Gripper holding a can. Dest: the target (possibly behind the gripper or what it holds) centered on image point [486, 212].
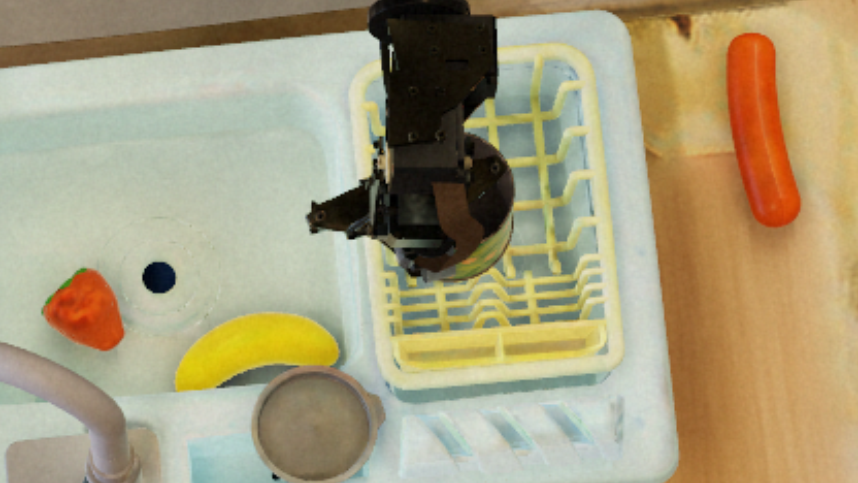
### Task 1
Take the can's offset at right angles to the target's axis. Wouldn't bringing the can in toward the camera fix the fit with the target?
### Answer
No
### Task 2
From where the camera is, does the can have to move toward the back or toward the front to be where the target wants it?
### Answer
back
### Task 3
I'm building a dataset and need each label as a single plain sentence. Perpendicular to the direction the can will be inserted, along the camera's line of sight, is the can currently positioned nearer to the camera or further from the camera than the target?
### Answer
It is positioned nearer to the camera.
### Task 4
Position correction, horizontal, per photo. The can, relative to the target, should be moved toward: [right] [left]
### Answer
Right
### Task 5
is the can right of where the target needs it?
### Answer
no
